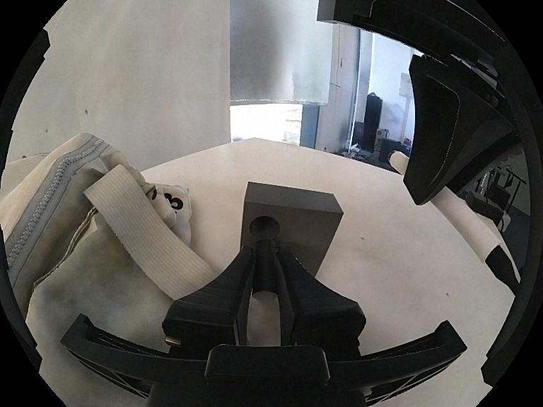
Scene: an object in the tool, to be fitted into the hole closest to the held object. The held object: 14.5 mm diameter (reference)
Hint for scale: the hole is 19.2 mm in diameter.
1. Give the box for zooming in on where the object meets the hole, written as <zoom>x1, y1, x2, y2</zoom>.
<zoom>220, 170, 350, 300</zoom>
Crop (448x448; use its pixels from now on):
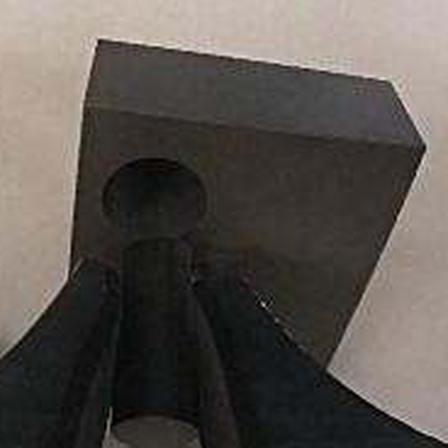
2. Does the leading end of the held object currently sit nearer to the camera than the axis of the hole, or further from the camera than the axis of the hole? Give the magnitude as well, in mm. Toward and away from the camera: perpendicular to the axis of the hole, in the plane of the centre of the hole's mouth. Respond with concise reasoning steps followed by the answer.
Leading end at [158, 260], hole at [154, 201]
Gap along the axis ≈ 3.5 mm
Pushed straight in, it lands at [158, 247]
Its miss has a component of 46.2 px further from the camera
Scale that way ≈ 4.08 px/mm
Offset = 46.2 / 4.08 = 11.3 mm
Answer: 11.3 mm further
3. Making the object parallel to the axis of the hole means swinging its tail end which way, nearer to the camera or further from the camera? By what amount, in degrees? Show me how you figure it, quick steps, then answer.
Leading end at [158, 260]
30 mm back along its center line: [155, 404]
If it were straight, that would be at [155, 390]
The difference has a component of 16.0 px further from the camera
At about 3.55 px/mm, that's 16.0 / 3.55 = 4.5 mm
Its tail end leans asin(4.5 / 30) = 9° that way, so its leading end points nearer to the camera
Answer: 9° nearer
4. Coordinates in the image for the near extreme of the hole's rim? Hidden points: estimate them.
[155, 157]
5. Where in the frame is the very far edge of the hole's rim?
[153, 241]
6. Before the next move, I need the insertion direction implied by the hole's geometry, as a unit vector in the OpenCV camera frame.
[-0.01, -0.52, 0.86]
